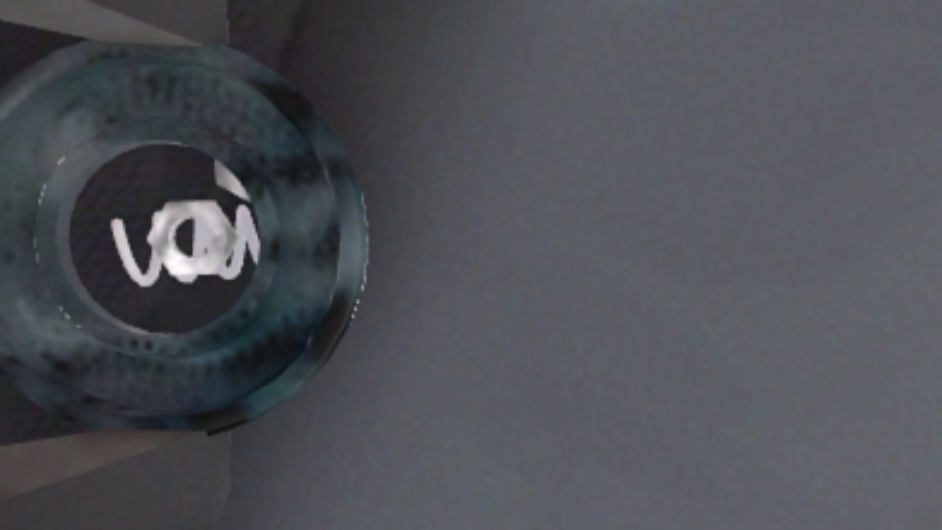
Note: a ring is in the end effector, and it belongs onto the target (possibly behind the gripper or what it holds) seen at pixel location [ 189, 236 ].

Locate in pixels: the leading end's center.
[169, 239]

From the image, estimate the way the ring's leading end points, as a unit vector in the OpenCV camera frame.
[-0.14, -0.08, 0.99]

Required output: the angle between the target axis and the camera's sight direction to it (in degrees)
8.7°

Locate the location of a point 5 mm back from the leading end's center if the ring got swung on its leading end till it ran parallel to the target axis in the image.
[161, 239]

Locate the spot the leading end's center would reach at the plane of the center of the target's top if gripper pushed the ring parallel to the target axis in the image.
[174, 239]

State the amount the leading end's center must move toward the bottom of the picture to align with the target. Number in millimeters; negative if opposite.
-0.4

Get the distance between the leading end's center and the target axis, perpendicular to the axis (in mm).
1.8 mm
